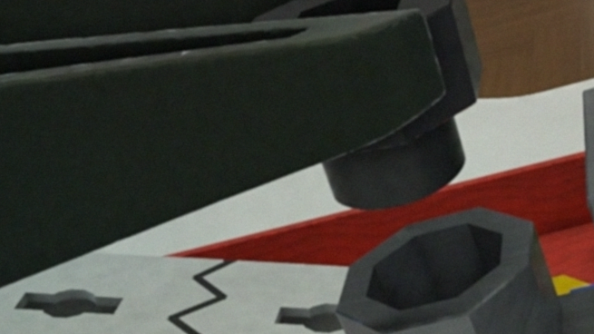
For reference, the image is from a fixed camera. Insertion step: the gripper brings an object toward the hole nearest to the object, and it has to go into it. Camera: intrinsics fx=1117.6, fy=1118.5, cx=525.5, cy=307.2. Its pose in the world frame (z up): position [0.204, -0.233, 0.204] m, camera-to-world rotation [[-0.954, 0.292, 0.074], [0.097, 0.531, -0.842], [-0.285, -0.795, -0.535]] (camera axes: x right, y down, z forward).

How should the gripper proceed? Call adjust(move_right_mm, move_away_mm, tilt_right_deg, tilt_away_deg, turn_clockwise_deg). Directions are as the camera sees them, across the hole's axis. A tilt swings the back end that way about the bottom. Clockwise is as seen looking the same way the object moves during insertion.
adjust(0.0, 0.5, -4, 1, 0)
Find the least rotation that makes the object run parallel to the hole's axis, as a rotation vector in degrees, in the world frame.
[0, 4, 0]
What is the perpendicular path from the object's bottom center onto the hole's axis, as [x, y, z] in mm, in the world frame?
[0.1, -0.5, 0.0]
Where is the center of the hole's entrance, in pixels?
(435, 265)
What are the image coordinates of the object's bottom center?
(399, 176)
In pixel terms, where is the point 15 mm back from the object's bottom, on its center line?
(363, 61)
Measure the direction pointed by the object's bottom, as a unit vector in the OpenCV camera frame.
[0.22, 0.81, 0.54]
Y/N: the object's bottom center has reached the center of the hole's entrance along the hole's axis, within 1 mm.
No
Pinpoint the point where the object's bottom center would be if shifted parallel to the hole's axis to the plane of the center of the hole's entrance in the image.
(436, 266)
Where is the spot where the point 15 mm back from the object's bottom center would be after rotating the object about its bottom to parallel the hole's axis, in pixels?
(354, 63)
